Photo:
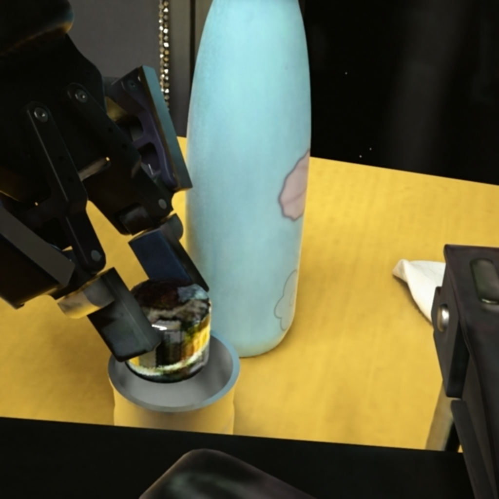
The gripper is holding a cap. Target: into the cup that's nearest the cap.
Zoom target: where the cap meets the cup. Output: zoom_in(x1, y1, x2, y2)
zoom_in(90, 230, 320, 460)
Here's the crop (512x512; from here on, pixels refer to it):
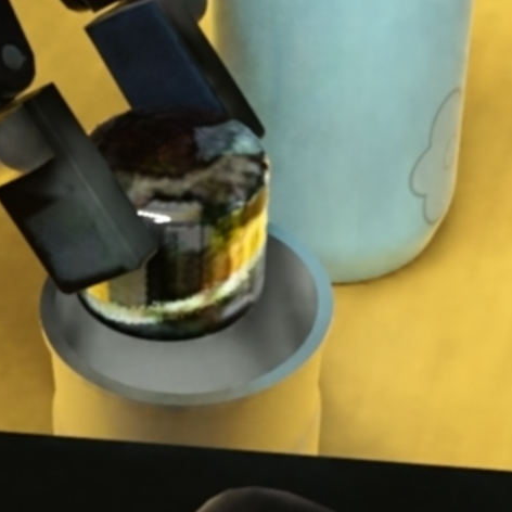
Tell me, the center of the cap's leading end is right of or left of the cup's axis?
Left
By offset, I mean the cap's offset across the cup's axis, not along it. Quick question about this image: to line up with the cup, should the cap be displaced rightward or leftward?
It should be displaced rightward.
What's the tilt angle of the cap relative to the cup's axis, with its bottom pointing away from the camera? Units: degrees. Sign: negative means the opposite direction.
0
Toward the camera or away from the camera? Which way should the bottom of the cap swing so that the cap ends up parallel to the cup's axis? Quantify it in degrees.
0 degrees
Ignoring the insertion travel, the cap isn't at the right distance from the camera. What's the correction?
Bring it closer to the camera.
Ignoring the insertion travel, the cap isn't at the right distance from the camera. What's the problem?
It's too far from the camera.
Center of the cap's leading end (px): (169, 279)
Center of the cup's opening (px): (187, 302)
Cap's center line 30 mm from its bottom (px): (168, 158)
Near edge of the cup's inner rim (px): (189, 397)
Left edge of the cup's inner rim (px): (54, 305)
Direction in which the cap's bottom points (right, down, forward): [-0.05, 0.83, 0.55]
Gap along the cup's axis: 3 mm
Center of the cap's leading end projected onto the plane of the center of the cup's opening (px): (169, 289)
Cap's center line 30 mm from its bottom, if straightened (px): (167, 159)
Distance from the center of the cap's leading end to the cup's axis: 5 mm
